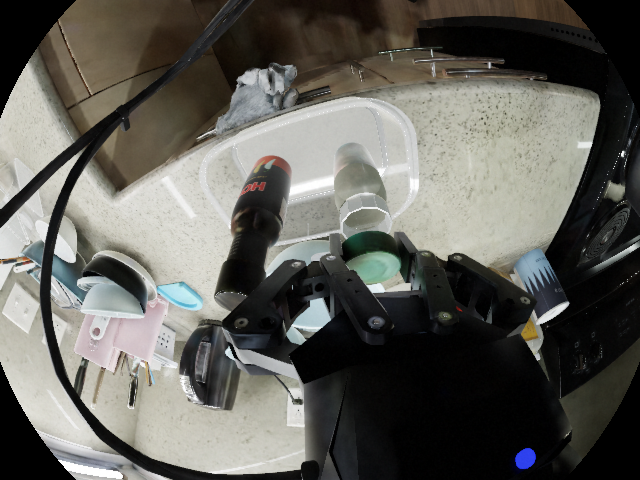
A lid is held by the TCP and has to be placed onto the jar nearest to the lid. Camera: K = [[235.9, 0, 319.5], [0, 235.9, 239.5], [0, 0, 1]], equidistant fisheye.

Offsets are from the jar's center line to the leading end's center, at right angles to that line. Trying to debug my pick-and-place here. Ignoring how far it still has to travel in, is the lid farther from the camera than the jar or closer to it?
Farther
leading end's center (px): (367, 250)
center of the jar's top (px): (366, 226)
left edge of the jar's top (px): (340, 231)
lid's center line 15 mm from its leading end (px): (370, 267)
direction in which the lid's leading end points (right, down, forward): [0.00, -0.75, 0.66]
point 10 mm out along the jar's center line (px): (368, 237)
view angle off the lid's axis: 52°
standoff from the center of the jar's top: 9.4 mm
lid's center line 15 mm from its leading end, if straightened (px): (370, 267)
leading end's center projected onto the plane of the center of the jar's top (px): (366, 240)
